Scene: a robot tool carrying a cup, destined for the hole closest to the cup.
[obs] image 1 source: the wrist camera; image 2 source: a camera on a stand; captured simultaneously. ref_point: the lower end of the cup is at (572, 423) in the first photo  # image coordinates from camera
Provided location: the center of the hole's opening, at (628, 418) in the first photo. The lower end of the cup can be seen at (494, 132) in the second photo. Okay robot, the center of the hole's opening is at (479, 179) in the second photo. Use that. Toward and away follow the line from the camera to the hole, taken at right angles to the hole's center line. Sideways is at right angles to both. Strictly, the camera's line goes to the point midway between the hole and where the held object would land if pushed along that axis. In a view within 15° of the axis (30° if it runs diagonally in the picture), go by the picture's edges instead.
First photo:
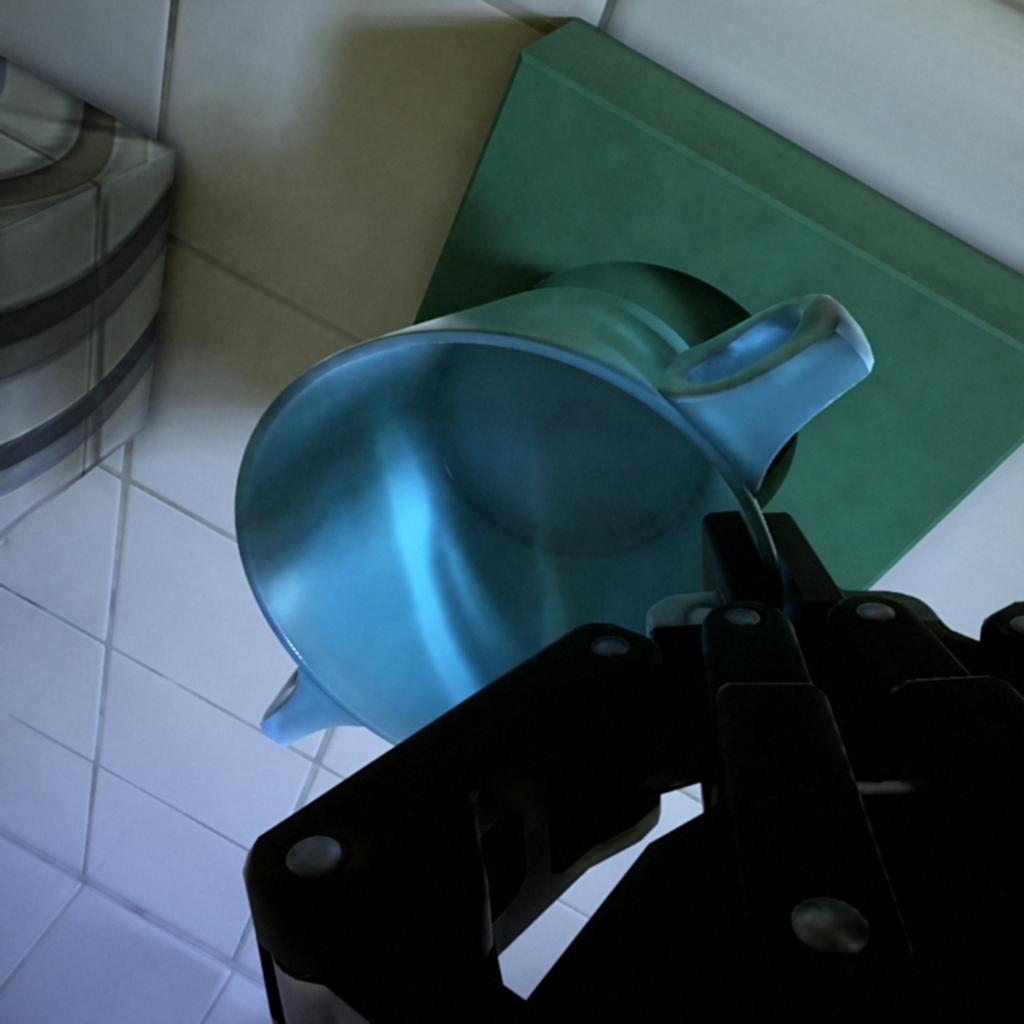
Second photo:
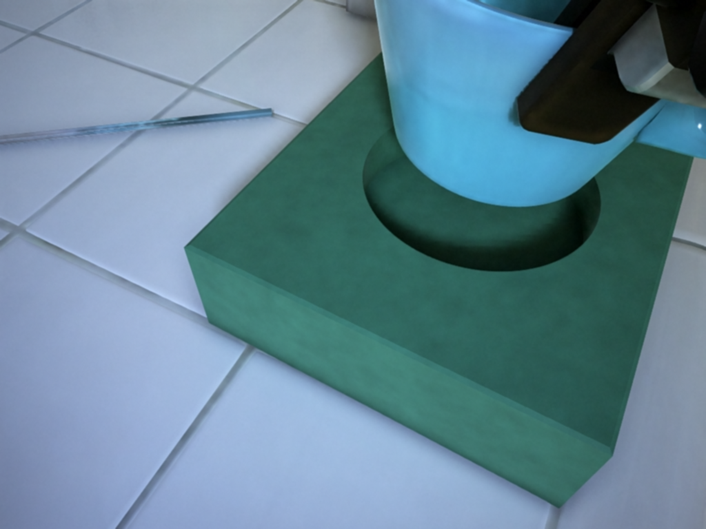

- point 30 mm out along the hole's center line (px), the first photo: (593, 487)
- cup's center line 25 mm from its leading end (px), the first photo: (546, 479)
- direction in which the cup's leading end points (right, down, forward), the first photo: [0.27, -0.54, 0.80]
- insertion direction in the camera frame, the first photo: [0.34, -0.56, 0.75]
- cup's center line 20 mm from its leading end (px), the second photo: (512, 80)
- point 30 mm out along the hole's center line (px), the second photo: (499, 101)
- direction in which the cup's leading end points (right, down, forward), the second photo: [-0.06, 0.57, 0.82]
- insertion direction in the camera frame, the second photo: [-0.02, 0.63, 0.78]
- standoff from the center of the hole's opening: 11.5 mm
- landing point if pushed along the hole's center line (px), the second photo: (487, 159)
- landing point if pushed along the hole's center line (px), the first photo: (586, 399)
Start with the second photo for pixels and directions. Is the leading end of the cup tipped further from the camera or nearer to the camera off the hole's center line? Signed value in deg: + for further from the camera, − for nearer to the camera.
3
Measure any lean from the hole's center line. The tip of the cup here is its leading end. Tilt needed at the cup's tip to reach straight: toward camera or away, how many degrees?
Toward, 3°
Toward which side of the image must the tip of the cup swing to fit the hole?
Right
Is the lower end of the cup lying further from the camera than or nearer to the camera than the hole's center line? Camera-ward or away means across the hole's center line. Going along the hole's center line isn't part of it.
further
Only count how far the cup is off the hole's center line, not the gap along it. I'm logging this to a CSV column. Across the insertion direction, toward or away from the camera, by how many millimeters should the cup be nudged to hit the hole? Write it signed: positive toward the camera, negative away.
10.8
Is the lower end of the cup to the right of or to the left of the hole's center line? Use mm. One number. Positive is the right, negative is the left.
0.8
